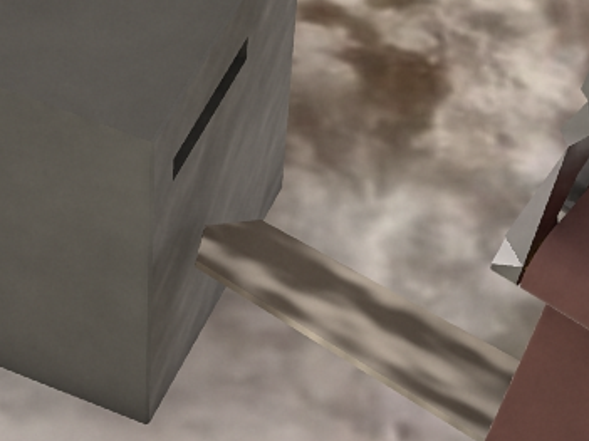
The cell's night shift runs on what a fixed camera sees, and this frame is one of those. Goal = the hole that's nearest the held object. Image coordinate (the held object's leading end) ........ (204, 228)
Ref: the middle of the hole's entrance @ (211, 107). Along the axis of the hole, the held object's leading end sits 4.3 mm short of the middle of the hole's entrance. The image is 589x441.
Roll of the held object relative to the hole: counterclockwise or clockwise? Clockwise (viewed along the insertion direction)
Clockwise

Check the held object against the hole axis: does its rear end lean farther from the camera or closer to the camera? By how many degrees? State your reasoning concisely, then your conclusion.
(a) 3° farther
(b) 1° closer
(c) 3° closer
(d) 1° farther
If it were straight, the held object would be seen about 76° from end-on
It's seen about 73° from end-on
Its rear end leans 76 - 73 = 3° closer to the camera, so its leading end points farther from the camera
Final answer: c

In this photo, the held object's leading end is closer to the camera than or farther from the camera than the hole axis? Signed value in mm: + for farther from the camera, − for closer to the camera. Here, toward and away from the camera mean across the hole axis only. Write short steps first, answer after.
Leading end at (204, 228), hole at (211, 107)
Gap along the axis ≈ 4.3 mm
Pushed straight in, it lands at (181, 219)
Its miss has a component of 10.4 px farther from the camera
Scale that way ≈ 1.46 px/mm
Offset = 10.4 / 1.46 = 7.1 mm
Final answer: 7.1

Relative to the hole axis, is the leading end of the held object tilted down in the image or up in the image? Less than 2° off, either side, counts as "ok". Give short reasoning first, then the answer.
Leading end at (204, 228)
50 mm back along its center line: (457, 375)
If it were straight, that would be at (480, 330)
The difference has a component of 49.2 px down in the image
At about 6.09 px/mm, that's 49.2 / 6.09 = 8.1 mm
Its rear end leans asin(8.1 / 50) = 9° that way, so its leading end points up in the image
Final answer: Up
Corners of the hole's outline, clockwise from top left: (248, 35), (246, 59), (172, 182), (173, 159)
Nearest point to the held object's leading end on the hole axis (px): (234, 116)
